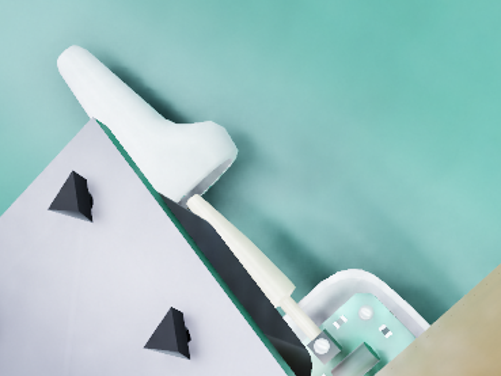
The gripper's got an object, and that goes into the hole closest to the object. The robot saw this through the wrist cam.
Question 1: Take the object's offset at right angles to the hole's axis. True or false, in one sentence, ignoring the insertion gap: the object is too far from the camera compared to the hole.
False, it is not too far from the camera.
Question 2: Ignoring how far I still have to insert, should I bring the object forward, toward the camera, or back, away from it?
I should bring it back.
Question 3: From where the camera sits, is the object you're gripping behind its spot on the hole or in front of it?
In front
